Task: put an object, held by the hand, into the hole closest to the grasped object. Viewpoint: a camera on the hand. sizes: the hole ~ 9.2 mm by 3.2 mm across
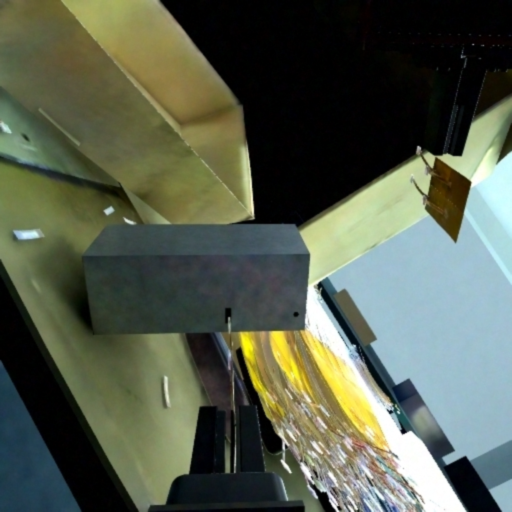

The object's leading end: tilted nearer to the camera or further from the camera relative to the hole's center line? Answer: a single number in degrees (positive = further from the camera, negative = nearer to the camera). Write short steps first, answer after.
If it were straight, the object would be seen about 31° from end-on
It's seen about 28° from end-on
Its rear end leans 31 - 28 = 3° nearer to the camera, so its leading end points further from the camera
So: 3
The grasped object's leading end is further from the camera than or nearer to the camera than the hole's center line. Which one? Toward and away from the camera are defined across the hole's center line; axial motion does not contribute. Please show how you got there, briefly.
Leading end at (229, 322), hole at (228, 315)
Gap along the axis ≈ 0.9 mm
Pushed straight in, it lands at (229, 321)
Its miss has a component of 6.0 px further from the camera
Scale that way ≈ 1.55 px/mm
Offset = 6.0 / 1.55 = 3.9 mm
So: Further
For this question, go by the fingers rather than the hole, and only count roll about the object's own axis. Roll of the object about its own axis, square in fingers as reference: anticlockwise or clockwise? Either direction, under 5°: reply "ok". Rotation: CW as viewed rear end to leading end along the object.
ok
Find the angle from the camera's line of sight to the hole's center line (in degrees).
30
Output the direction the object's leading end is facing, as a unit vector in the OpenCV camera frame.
[-0.07, -0.33, 0.94]
